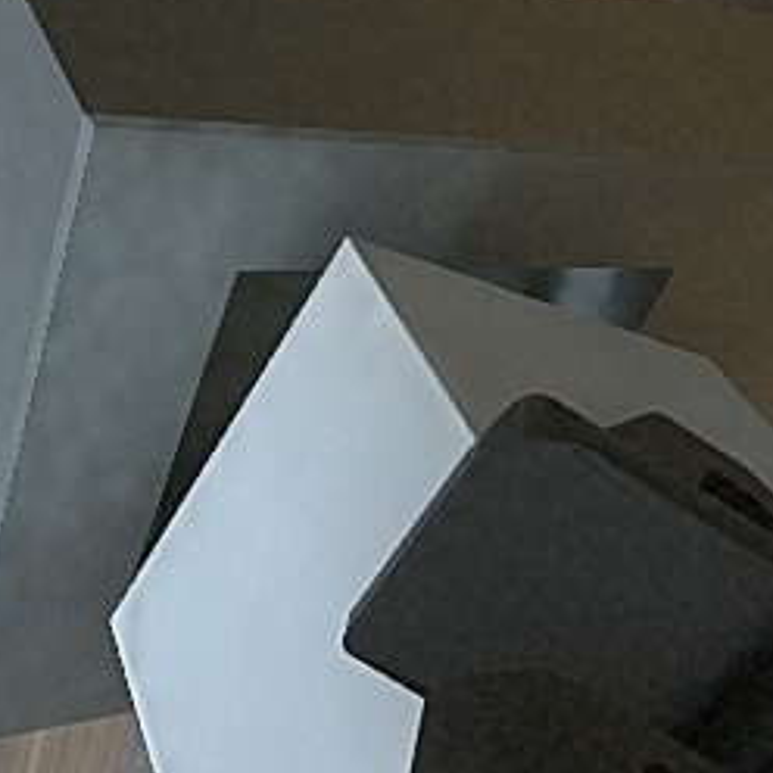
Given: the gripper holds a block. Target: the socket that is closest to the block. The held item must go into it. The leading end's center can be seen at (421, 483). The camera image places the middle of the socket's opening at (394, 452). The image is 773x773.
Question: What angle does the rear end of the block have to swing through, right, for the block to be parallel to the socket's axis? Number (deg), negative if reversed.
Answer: 1
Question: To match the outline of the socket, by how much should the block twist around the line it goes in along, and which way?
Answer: Anticlockwise, 14°.
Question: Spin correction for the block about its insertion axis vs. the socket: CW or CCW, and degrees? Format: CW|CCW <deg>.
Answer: CCW 14
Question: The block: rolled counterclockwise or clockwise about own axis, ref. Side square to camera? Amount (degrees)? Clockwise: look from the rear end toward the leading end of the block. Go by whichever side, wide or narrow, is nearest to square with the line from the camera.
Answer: counterclockwise, 36°
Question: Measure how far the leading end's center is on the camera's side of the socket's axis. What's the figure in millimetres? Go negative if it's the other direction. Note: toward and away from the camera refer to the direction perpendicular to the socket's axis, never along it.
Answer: 5.7
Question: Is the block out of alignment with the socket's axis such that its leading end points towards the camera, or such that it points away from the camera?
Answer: away
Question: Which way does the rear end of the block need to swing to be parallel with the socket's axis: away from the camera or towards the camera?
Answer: away
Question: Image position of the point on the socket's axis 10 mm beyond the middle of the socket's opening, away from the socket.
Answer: (424, 502)
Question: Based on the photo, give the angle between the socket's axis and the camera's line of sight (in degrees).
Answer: 56°
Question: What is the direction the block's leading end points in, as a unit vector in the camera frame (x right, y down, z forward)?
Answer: [-0.38, -0.62, 0.69]
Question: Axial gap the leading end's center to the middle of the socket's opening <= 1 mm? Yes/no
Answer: no
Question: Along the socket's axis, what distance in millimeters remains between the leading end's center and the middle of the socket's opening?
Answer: 10.6 mm
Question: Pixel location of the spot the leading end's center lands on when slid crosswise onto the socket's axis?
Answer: (425, 505)
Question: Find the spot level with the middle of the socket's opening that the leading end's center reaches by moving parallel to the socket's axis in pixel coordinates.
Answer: (389, 429)
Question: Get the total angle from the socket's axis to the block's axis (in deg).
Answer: 7°
